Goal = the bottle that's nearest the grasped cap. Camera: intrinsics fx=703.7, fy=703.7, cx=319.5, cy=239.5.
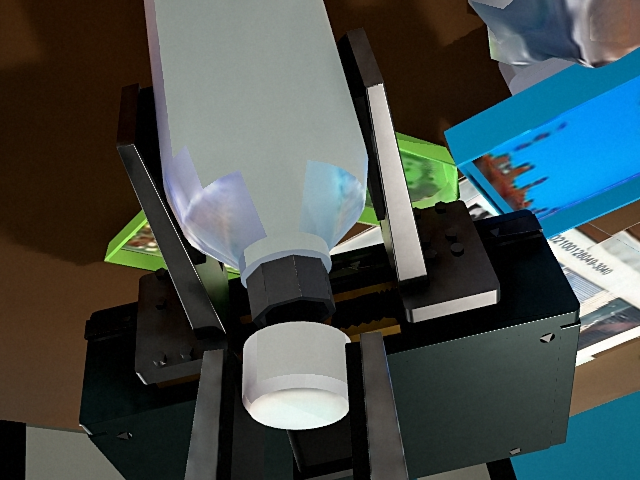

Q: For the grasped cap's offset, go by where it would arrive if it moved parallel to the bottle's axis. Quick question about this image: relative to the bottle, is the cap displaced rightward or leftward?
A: It's displaced leftward.
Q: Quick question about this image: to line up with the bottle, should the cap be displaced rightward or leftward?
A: It should be displaced rightward.
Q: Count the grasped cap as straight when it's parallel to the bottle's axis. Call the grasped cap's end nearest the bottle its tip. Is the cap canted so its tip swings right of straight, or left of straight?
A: Right
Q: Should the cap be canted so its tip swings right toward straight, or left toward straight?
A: Left
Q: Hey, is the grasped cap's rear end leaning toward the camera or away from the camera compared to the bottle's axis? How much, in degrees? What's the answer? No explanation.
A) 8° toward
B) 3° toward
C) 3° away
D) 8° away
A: A
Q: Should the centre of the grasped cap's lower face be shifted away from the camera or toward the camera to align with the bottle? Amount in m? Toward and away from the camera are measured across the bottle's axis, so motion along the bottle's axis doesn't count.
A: 0.005 m toward
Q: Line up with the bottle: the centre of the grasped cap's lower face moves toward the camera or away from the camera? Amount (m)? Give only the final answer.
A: 0.005 m toward
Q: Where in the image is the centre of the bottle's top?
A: (294, 316)
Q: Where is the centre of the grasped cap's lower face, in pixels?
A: (297, 349)
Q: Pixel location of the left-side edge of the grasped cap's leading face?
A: (243, 353)
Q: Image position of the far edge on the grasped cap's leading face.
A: (301, 374)
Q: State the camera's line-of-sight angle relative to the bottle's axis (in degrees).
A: 66
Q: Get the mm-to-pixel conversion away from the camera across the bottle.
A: 2.0
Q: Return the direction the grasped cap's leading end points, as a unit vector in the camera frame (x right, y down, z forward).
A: [-0.04, -0.79, 0.61]
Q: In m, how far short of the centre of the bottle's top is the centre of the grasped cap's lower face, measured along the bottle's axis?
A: 0.005 m
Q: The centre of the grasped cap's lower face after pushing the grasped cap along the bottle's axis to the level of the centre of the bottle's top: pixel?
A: (293, 326)
